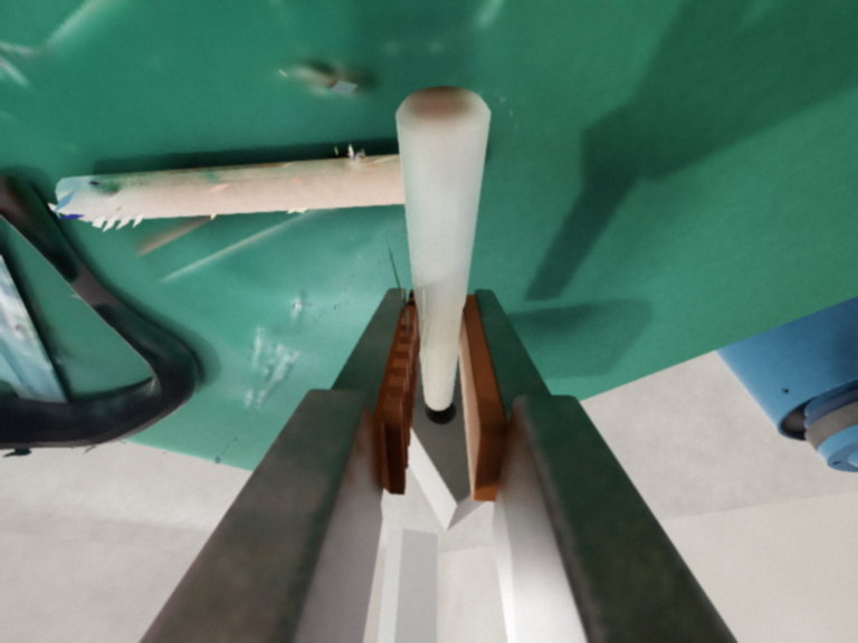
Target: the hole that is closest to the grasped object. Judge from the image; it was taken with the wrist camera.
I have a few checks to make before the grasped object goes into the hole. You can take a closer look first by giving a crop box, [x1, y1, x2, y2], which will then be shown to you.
[360, 280, 510, 430]
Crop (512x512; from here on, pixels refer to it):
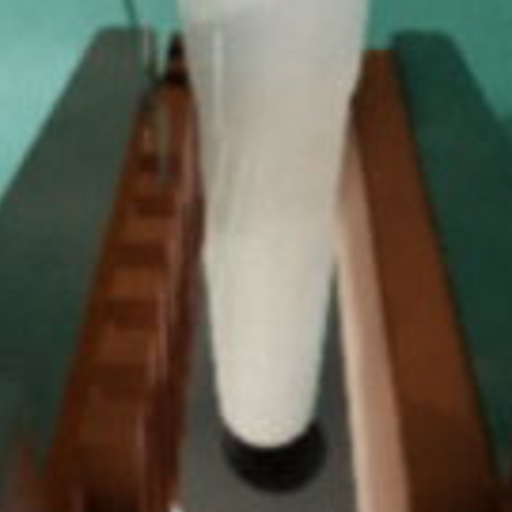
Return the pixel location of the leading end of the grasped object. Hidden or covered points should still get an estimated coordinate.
(267, 401)
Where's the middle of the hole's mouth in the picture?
(275, 444)
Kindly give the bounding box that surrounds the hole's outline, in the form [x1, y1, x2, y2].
[227, 401, 323, 491]
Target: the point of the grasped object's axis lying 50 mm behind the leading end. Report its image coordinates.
(271, 166)
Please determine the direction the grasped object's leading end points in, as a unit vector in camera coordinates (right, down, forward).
[0.02, 0.54, 0.84]
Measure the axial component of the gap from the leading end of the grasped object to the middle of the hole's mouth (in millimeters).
9 mm
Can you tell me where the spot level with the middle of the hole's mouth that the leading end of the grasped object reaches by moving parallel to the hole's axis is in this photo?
(262, 442)
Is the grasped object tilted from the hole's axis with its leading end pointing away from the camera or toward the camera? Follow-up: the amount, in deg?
Away, 12°
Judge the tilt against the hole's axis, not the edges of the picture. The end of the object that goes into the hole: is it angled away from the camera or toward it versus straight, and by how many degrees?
Away from the camera, 12°
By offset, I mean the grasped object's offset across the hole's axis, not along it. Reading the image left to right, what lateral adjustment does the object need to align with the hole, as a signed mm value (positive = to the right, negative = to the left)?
+2 mm
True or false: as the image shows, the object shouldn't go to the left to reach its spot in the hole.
True
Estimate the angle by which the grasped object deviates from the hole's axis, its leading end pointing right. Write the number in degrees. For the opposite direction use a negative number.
2
